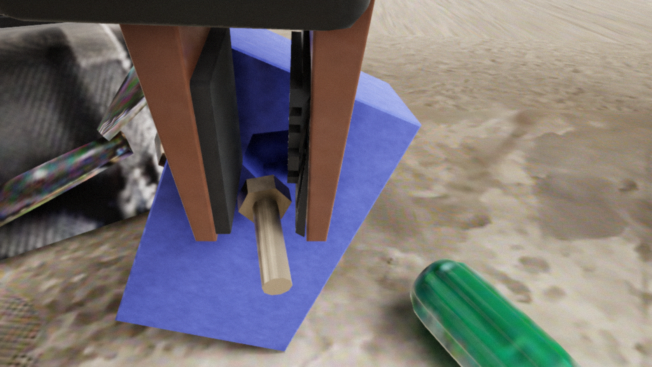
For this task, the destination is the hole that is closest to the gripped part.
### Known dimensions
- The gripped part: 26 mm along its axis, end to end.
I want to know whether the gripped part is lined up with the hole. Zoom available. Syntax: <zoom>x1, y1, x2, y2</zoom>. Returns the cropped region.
<zoom>110, 60, 390, 340</zoom>
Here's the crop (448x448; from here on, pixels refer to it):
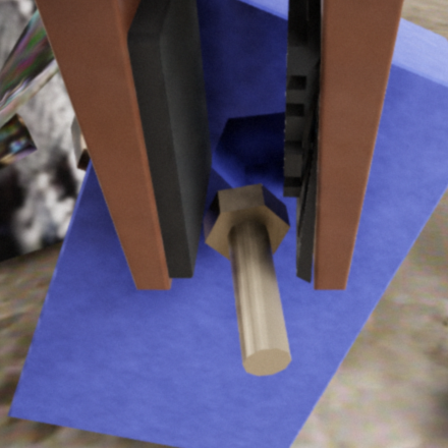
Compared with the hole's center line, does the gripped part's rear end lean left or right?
Right
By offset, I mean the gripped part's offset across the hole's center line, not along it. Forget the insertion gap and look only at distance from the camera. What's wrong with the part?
Too far from the camera.
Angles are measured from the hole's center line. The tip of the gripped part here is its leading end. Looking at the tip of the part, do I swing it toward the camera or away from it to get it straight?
Away
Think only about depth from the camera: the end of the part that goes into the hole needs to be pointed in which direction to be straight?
Away from the camera
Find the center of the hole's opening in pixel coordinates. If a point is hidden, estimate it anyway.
(265, 157)
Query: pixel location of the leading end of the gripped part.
(244, 212)
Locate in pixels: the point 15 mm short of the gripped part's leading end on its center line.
(256, 291)
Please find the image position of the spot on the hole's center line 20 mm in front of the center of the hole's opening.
(270, 223)
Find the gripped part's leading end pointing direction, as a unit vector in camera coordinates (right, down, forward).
[-0.21, -0.69, 0.70]
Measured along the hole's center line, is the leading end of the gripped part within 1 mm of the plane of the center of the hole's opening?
No
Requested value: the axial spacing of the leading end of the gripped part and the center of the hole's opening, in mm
15.7
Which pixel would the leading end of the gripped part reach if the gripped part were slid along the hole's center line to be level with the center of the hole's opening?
(243, 162)
